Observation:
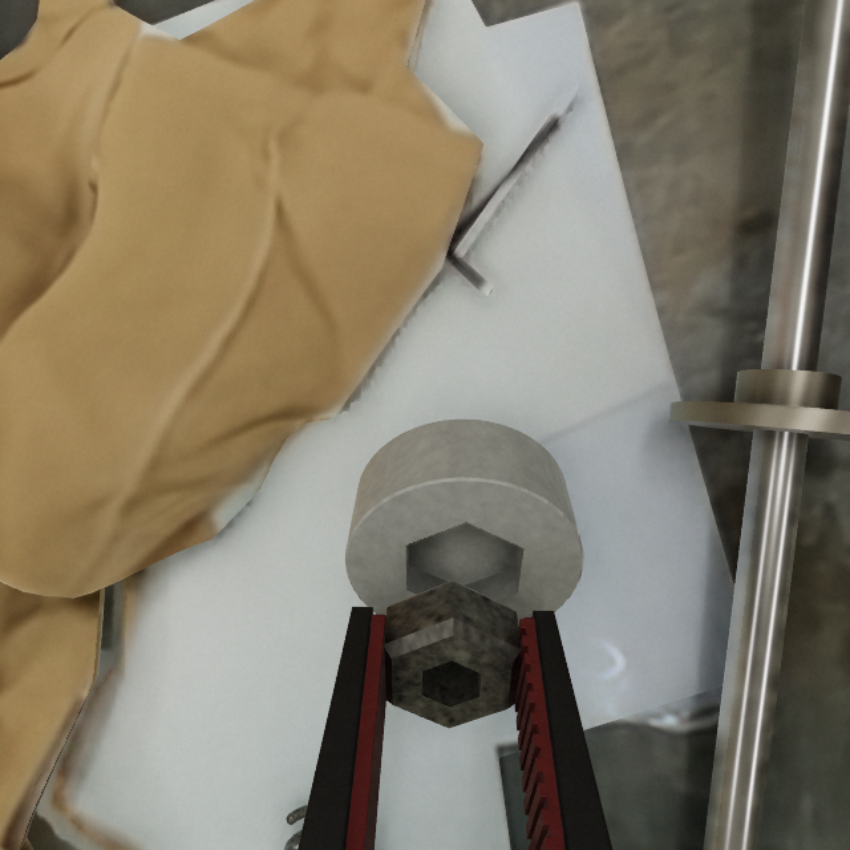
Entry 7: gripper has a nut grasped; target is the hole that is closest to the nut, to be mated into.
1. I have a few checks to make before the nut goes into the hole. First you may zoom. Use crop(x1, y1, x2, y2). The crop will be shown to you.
crop(310, 460, 570, 720)
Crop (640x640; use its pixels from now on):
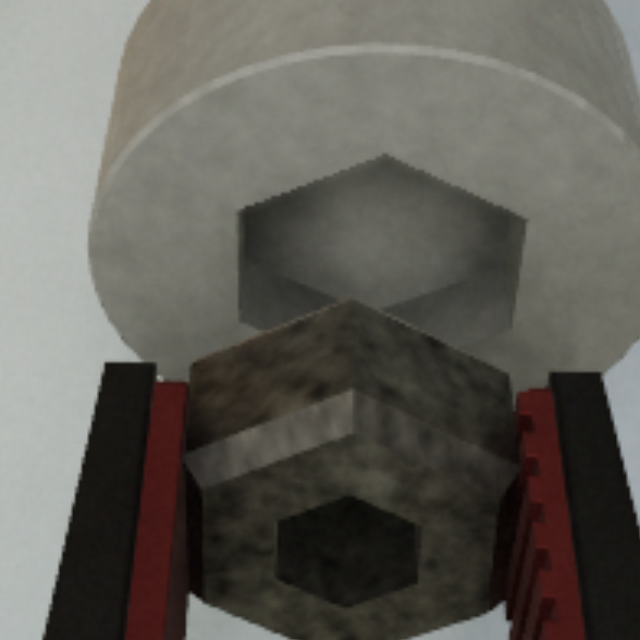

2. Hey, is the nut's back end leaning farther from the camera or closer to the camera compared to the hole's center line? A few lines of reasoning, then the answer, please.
Leading end at (346, 419)
10 mm back along its center line: (347, 502)
If it were straight, that would be at (347, 511)
The difference has a component of 8.1 px closer to the camera
At about 6.27 px/mm, that's 8.1 / 6.27 = 1.3 mm
Its back end leans asin(1.3 / 10) = 7° that way, so its leading end points farther from the camera
Answer: Closer

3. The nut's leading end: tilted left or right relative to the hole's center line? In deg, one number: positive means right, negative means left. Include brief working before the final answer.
Leading end at (346, 419)
10 mm back along its center line: (347, 502)
If it were straight, that would be at (347, 511)
The difference has a component of 0.3 px right
At about 10.71 px/mm, that's 0.3 / 10.71 = 0.0 mm
Its back end leans asin(0.0 / 10) = 0° that way
Answer: 0
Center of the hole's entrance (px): (378, 272)
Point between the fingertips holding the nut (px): (349, 464)
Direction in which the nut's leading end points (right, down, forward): [0.03, -0.46, 0.89]
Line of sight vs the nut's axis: 47°
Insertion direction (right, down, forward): [0.03, -0.57, 0.82]
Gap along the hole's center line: 19.1 mm
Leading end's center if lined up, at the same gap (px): (382, 421)
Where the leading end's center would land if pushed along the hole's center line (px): (345, 271)
